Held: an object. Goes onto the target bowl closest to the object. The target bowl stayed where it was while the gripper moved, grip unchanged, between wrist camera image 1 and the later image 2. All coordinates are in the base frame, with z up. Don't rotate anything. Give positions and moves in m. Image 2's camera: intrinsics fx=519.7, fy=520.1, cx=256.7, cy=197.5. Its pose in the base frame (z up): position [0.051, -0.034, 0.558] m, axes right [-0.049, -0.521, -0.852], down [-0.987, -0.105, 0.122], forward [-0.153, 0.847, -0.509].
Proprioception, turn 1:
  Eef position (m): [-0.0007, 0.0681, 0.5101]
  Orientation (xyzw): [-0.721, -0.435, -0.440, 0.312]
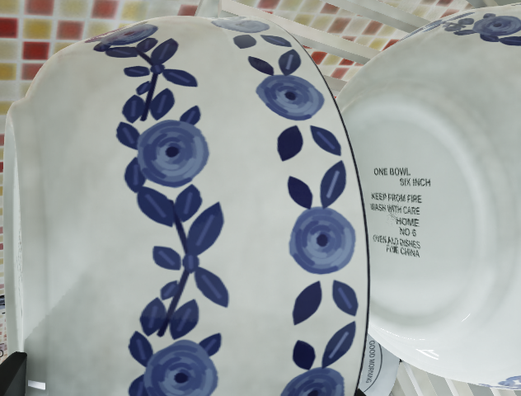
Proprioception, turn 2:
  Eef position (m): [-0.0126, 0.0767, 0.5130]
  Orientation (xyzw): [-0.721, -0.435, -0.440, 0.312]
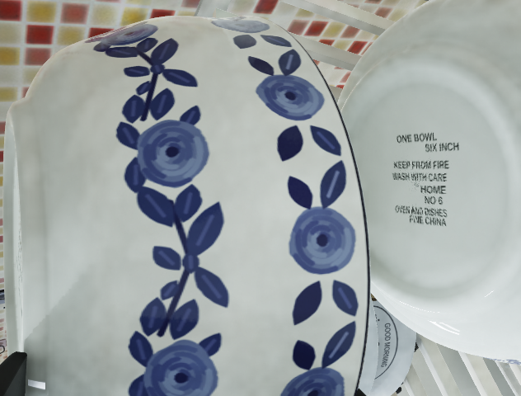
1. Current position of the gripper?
[-0.0126, 0.0767, 0.5130]

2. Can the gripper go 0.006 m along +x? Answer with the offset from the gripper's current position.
[0.0060, 0.0000, 0.0000]
